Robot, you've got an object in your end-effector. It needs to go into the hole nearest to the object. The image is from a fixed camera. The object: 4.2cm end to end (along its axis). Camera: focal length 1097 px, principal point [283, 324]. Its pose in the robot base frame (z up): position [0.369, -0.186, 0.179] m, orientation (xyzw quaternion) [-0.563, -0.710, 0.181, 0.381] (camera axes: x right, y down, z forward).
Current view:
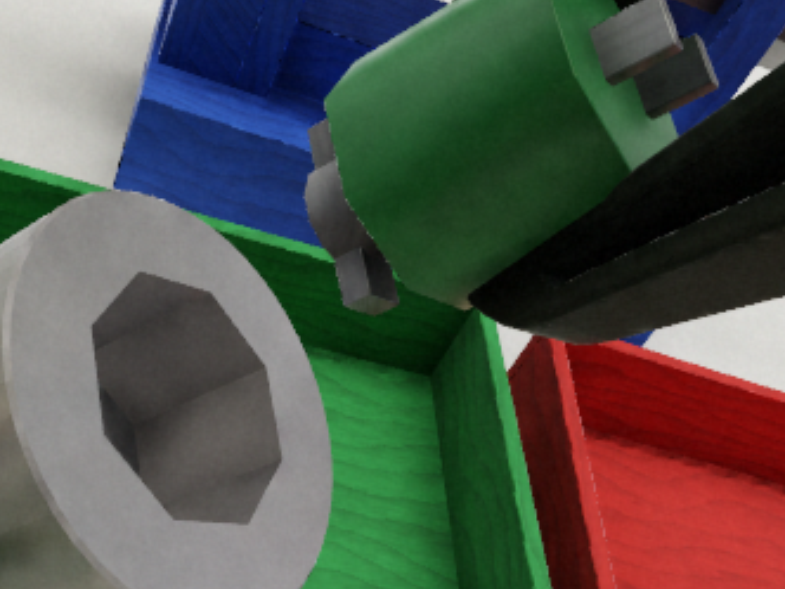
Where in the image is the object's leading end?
[338, 222]
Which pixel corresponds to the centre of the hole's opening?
[193, 397]
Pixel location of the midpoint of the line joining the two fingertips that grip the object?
[487, 183]
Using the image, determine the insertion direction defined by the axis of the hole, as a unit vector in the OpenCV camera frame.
[-0.76, 0.35, 0.54]
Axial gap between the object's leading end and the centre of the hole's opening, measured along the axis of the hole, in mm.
22.3 mm
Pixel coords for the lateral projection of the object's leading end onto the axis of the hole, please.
[341, 331]
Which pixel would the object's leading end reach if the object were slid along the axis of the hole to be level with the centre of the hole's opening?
[200, 292]
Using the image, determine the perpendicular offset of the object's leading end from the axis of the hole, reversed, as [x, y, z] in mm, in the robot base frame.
[14.7, 2.2, -3.3]
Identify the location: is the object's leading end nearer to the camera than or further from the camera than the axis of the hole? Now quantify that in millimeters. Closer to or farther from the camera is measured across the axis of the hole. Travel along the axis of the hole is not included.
10.4 mm further
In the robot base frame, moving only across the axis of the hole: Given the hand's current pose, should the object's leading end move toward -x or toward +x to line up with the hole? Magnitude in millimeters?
14.7 mm +x
